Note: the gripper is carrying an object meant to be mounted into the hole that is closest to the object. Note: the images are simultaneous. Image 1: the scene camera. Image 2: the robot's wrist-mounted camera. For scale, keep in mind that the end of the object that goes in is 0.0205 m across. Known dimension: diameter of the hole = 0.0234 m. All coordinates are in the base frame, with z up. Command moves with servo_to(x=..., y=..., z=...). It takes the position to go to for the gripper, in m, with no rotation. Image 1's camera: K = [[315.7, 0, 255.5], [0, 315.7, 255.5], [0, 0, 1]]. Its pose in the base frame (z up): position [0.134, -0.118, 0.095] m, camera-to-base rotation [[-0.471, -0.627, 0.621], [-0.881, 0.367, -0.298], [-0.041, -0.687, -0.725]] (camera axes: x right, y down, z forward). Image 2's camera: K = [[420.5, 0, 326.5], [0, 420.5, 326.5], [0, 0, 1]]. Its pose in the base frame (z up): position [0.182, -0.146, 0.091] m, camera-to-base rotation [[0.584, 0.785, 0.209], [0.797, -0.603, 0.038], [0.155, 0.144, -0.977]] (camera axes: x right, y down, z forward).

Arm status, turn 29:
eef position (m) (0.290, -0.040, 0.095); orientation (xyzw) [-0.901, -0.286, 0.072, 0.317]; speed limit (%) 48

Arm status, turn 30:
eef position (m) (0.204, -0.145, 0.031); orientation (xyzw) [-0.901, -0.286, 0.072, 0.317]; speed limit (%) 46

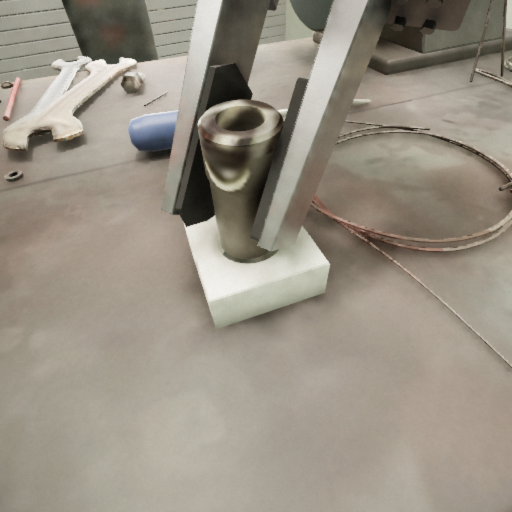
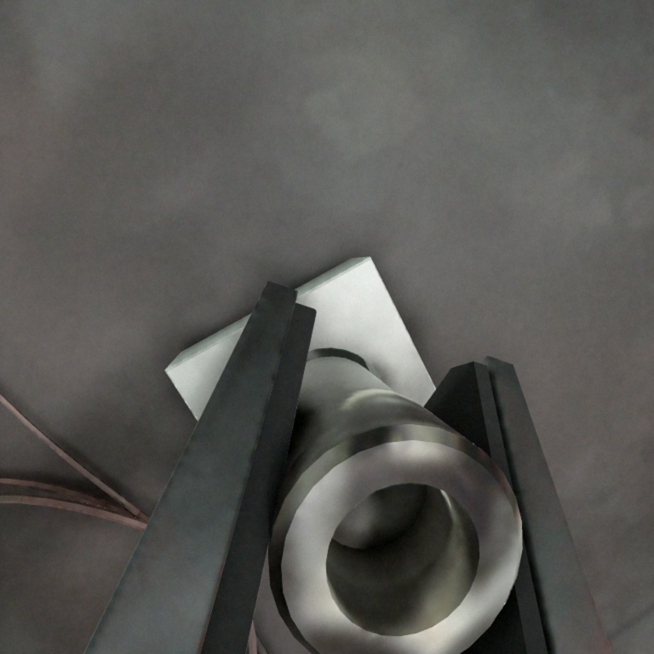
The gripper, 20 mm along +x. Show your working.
Now at (0.204, -0.145, 0.031)
Move by (0.020, 0.000, 0.000)
x: 0.204 + 0.020 = 0.224
y: -0.145 + 0.000 = -0.145
z: 0.031 + 0.000 = 0.031
Answer: servo_to(x=0.224, y=-0.145, z=0.031)

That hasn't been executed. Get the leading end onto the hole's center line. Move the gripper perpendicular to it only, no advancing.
servo_to(x=0.204, y=-0.145, z=0.031)

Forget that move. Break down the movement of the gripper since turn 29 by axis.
(-0.086, -0.105, -0.064)
